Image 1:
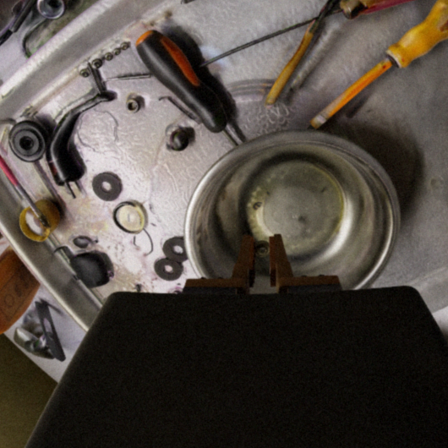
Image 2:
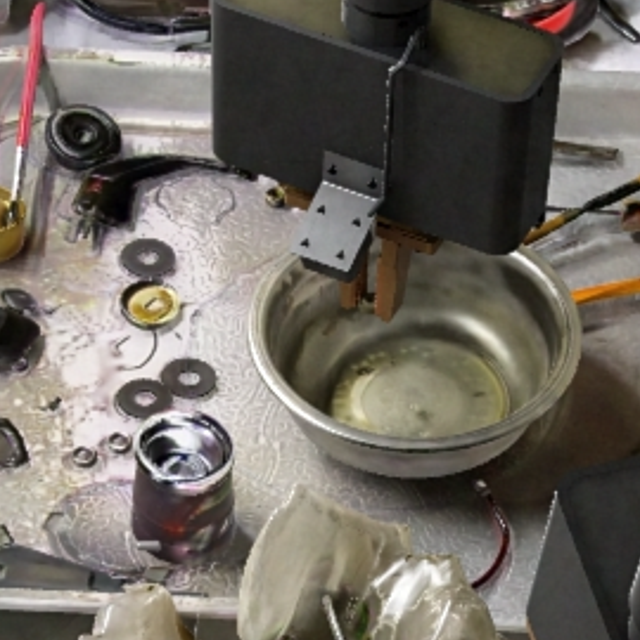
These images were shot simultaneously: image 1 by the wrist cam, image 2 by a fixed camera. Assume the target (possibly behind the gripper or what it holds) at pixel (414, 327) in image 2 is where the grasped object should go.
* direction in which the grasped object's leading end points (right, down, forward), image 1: [0.06, -0.42, 0.90]
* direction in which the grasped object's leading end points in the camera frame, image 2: [-0.04, 0.71, 0.70]
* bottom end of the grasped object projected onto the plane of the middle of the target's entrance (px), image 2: (369, 311)
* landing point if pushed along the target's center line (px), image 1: (262, 244)
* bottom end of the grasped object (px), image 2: (369, 306)
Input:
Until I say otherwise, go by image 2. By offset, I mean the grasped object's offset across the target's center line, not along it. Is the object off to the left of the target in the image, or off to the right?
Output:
It's off to the left.
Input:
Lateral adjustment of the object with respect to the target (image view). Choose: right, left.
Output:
Right
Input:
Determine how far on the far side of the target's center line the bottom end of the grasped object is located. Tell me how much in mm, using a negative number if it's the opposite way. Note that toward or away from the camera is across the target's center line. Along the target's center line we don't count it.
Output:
+7.8
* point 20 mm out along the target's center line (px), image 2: (417, 294)
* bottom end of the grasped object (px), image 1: (262, 247)
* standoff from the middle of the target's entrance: 3.0 mm
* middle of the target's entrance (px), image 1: (295, 242)
